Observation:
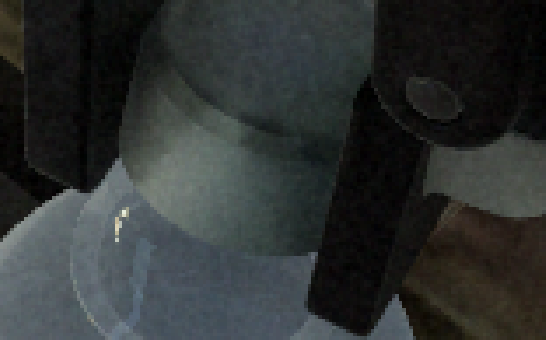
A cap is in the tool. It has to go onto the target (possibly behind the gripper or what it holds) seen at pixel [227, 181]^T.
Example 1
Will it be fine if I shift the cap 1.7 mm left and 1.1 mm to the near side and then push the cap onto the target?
Not yet. Tilt the cap's top 5° left and 7° to the near side, pivoting on its lower end. Then make that move, and slide it straight on.
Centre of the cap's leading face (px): x=250, y=156
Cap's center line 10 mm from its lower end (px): x=275, y=79
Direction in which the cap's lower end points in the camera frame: [-0.22, 0.57, 0.79]
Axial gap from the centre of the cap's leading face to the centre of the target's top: 3.1 mm
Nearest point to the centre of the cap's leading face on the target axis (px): x=231, y=160
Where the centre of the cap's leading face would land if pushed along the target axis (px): x=246, y=176
